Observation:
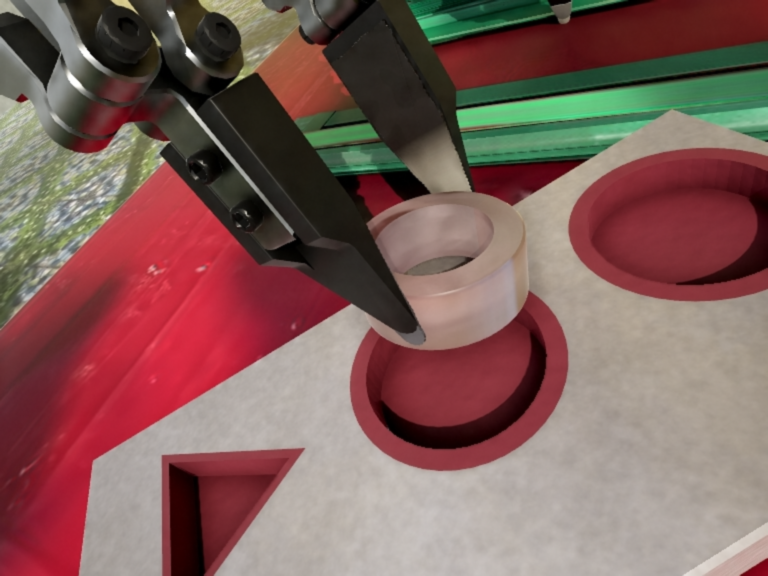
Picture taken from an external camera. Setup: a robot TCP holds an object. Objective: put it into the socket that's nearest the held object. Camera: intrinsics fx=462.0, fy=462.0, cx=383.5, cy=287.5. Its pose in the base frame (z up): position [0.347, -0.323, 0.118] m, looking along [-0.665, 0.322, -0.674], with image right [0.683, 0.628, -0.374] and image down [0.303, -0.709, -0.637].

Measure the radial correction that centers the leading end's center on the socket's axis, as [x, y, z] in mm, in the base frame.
[11.3, -14.4, 0.0]

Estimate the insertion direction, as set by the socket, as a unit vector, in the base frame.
[0.00, 0.00, -1.00]

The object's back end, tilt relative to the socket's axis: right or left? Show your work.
Leading end at (443, 289)
10 mm back along its center line: (437, 258)
If it were straight, that would be at (431, 263)
The difference has a component of 6.8 px right
At about 4.14 px/mm, that's 6.8 / 4.14 = 1.6 mm
Its back end leans asin(1.6 / 10) = 9° that way, so its leading end points left
Answer: Right

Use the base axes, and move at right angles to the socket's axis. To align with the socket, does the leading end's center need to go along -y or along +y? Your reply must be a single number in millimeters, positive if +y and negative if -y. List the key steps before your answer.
Move right ≈ -6.0 mm, along [0.54, 0.84, 0.00]
Move to the far side ≈ -17.3 mm, along [-0.84, 0.54, 0.00]
y: -6.0 × 0.84 + -17.3 × 0.54 = -14.4 mm
Answer: -14.4

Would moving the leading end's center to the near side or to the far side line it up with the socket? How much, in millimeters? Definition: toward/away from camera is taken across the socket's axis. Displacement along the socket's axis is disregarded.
Near side, 17.3 mm

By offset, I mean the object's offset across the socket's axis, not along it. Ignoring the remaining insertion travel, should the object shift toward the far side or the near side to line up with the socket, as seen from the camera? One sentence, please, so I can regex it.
It should shift toward the near side.

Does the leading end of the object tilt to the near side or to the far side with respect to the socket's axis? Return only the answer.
Near side

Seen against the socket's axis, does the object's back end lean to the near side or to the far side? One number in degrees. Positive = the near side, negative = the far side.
-5

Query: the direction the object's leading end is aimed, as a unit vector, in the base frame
[-0.02, -0.18, -0.98]
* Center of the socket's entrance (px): (450, 359)
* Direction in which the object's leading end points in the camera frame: [0.24, 0.75, 0.62]
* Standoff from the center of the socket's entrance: 4.7 mm
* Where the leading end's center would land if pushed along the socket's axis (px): (448, 300)
